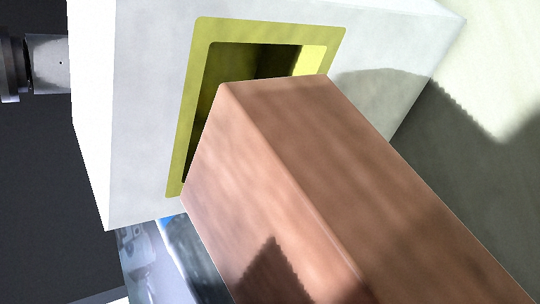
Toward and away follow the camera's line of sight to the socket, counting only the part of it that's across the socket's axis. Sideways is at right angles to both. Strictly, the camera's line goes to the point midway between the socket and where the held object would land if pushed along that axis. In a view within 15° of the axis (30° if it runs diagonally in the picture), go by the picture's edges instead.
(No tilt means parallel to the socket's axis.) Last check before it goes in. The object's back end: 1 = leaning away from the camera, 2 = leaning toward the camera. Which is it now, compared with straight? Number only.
1
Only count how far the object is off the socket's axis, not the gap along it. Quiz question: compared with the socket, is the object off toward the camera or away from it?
Toward it
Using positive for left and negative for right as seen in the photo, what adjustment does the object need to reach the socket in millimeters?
-3.9 mm
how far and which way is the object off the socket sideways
3.9 mm left
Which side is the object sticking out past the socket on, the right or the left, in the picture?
left
